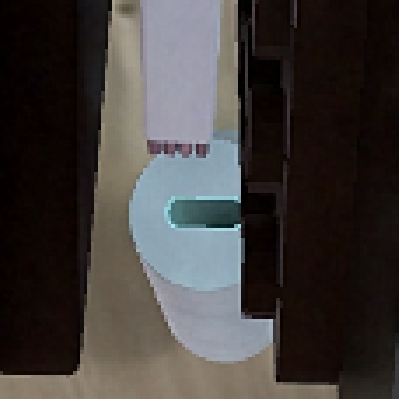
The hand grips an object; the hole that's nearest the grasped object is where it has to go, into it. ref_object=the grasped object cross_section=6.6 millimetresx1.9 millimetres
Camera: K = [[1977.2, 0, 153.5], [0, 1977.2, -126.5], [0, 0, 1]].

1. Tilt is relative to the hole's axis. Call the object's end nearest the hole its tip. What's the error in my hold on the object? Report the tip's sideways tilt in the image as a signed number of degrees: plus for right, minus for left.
-4°
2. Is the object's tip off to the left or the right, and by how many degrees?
The left, 4°
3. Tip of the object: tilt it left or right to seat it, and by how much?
Right by 4°
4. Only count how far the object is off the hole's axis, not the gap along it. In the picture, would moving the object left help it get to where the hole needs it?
No
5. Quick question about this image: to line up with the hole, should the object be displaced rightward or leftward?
It should be displaced rightward.
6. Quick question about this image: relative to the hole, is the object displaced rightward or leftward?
It's displaced leftward.
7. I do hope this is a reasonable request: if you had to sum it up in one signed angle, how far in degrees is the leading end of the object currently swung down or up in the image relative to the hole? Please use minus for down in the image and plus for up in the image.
-6°
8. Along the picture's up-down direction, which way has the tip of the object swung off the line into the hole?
Downward
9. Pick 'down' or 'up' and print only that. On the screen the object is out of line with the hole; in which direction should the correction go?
down
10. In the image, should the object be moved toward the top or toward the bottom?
Bottom
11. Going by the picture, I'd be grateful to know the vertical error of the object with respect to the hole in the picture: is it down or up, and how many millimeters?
Up, 2.3 mm
